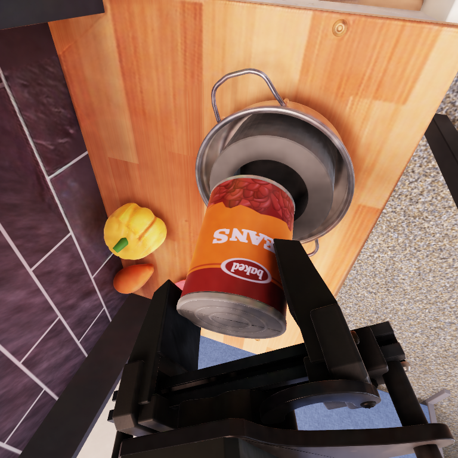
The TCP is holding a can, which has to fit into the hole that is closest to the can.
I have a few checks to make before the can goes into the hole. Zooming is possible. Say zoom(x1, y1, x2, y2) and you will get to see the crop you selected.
zoom(120, 70, 400, 350)
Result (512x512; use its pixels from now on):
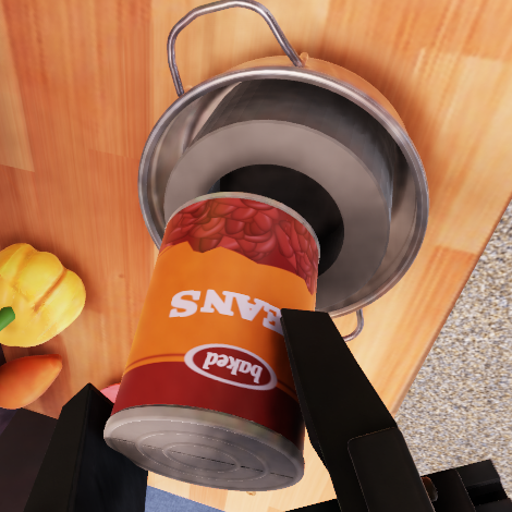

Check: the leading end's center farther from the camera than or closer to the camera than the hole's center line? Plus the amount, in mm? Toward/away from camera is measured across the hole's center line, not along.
Closer, 3.1 mm

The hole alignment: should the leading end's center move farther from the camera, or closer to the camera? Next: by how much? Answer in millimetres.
Farther, 3.1 mm

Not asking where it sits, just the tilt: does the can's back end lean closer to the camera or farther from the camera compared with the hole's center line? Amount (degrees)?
Farther, 11.0°

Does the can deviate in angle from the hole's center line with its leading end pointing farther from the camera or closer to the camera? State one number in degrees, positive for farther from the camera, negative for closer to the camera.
-11.0

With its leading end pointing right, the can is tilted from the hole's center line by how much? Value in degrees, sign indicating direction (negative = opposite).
-9.1
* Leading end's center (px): [240, 247]
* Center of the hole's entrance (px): [269, 230]
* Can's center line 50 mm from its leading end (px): [210, 411]
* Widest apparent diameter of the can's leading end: 156 px
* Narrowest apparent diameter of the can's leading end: 101 px
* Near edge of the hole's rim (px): [294, 169]
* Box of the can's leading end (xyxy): [165, 190, 320, 293]
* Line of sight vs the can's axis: 50.1°
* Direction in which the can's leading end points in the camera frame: [0.19, -0.80, 0.56]
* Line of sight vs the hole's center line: 35.9°
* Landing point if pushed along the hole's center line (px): [254, 215]
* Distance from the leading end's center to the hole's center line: 6.8 mm
